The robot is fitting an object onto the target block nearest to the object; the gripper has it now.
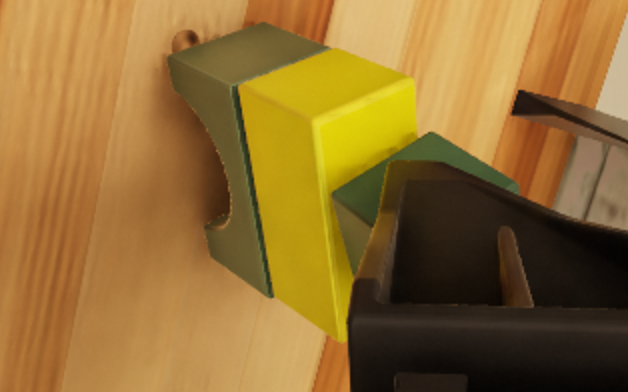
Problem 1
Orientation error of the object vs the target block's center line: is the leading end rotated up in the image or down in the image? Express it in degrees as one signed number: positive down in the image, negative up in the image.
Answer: -5.9
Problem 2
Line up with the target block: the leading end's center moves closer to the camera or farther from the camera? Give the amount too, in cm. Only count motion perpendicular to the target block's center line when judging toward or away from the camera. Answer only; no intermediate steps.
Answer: closer, 0.04 cm
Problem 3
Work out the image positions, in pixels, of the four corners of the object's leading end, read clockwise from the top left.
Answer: (327, 191), (431, 127), (447, 222), (353, 285)
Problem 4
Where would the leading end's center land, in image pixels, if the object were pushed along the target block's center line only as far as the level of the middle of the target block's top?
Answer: (385, 205)
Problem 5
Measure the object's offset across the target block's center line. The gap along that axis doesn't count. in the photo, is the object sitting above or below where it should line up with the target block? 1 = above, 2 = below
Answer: 1
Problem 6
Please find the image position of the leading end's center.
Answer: (391, 208)
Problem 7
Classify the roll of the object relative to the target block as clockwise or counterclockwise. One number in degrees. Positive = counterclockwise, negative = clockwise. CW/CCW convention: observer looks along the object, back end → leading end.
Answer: 10.2
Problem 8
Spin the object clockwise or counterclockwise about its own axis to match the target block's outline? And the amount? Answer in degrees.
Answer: clockwise, 10.2 degrees
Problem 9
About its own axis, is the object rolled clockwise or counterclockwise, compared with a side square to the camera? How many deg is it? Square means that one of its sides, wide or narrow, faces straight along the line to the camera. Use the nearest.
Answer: clockwise, 30.3 degrees
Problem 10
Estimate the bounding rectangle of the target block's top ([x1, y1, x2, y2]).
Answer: [313, 76, 429, 347]
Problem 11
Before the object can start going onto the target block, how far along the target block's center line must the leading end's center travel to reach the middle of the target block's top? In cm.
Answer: 0.20 cm
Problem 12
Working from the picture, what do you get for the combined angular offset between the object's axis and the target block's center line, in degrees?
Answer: 5.9 degrees
